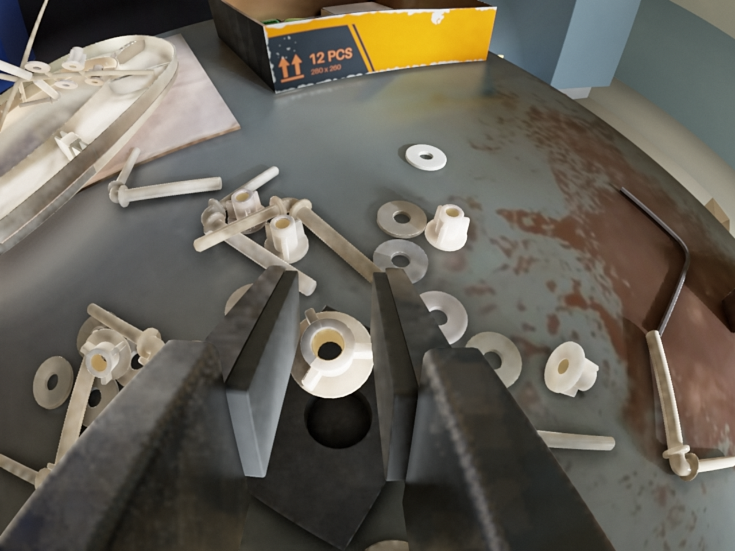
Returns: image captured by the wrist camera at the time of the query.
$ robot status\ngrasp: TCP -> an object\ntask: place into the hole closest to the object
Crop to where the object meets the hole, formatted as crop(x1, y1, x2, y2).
crop(240, 310, 440, 510)
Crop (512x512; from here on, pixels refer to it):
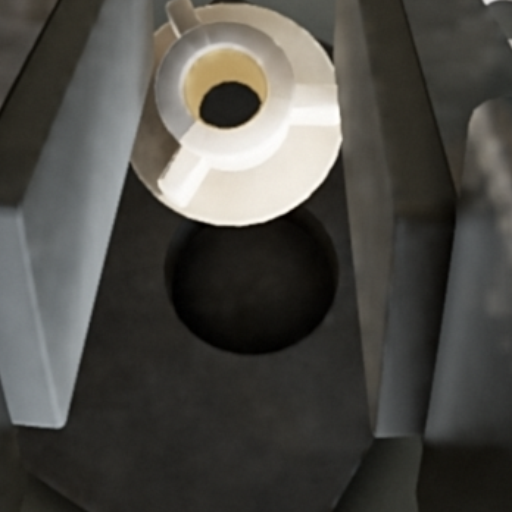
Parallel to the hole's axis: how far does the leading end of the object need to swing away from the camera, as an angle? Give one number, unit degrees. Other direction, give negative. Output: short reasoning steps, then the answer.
Leading end at (231, 114)
10 mm back along its center line: (228, 101)
If it were straight, that would be at (228, 73)
The difference has a component of 26.2 px nearer to the camera
At about 9.13 px/mm, that's 26.2 / 9.13 = 2.9 mm
Its rear end leans asin(2.9 / 10) = 17° that way, so its leading end points further from the camera
Answer: -17
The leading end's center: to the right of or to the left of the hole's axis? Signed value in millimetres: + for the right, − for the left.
-0.5
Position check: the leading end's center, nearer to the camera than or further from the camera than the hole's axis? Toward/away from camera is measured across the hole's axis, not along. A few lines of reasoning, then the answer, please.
Leading end at (231, 114), hole at (251, 270)
Gap along the axis ≈ 37.8 mm
Pushed straight in, it lands at (242, 221)
Its miss has a component of 49.7 px further from the camera
Scale that way ≈ 6.63 px/mm
Offset = 49.7 / 6.63 = 7.5 mm
Answer: Further
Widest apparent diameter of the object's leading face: 220 px
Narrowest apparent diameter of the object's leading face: 214 px
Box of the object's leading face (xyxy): [122, 8, 342, 224]
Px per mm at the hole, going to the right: 7.1
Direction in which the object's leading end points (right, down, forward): [-0.07, 0.34, 0.94]
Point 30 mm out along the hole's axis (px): (245, 202)
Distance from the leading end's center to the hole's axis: 7.5 mm
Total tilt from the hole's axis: 17°
